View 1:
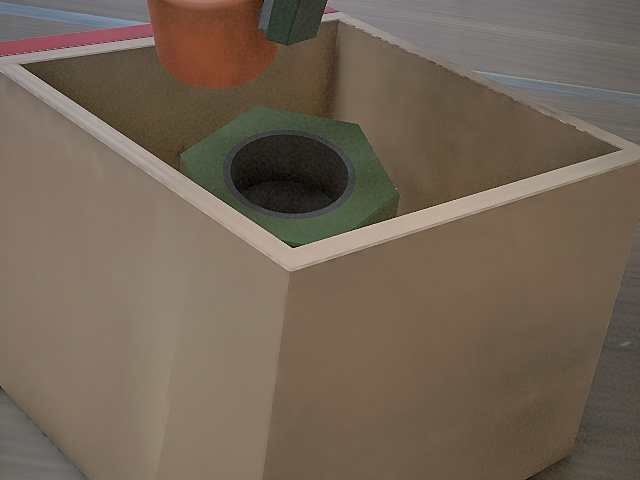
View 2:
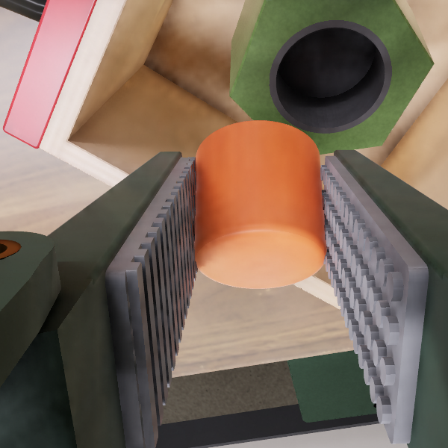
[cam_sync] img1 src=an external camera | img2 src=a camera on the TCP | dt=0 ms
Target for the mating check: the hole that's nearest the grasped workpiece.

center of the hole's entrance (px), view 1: [289, 172]
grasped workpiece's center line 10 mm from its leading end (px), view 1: [214, 8]

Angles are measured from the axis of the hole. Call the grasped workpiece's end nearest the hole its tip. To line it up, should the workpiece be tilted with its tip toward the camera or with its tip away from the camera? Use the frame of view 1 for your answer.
Tilt it 15° with its tip toward the camera.
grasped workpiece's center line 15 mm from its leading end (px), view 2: [259, 220]
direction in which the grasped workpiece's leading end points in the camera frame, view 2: [-0.03, -0.91, 0.41]
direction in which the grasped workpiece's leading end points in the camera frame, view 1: [0.00, 0.50, 0.86]
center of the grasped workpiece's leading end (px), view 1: [217, 39]

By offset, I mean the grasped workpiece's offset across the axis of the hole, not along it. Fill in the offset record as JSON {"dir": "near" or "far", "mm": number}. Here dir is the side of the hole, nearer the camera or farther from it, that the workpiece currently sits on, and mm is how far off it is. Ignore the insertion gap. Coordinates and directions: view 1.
{"dir": "far", "mm": 6.0}

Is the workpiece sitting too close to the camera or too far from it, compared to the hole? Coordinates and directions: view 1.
Too far
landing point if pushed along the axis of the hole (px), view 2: [256, 83]
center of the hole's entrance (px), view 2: [330, 81]
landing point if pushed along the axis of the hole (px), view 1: [214, 151]
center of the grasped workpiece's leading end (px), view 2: [257, 161]
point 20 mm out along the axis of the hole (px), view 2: [338, 126]
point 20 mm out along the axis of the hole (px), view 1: [295, 106]
